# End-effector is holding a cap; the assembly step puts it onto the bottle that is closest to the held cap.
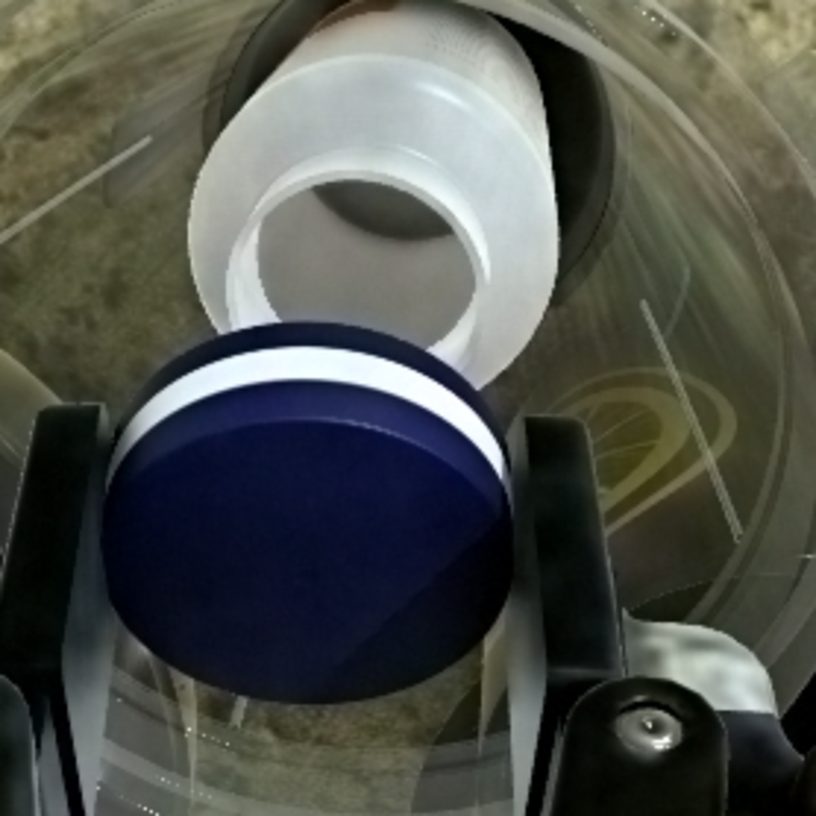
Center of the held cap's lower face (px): (309, 480)

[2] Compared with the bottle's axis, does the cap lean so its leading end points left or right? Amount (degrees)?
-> Left, 10 degrees
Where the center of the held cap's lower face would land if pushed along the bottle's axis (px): (347, 354)
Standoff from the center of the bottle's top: 34.4 mm

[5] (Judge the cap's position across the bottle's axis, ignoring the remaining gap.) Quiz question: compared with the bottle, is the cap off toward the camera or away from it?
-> Away from it

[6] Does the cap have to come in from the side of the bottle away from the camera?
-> Yes
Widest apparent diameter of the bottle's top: 263 px
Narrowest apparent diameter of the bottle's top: 244 px

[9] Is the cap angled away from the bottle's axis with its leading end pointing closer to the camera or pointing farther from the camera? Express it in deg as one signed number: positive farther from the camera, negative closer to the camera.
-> -14

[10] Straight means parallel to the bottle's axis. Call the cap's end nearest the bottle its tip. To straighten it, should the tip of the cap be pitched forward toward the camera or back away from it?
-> The tip should be pitched back away from the camera.
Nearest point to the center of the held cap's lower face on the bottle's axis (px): (319, 413)
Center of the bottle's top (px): (355, 297)
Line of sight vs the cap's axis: 43 degrees
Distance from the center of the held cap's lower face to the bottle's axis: 7.4 mm
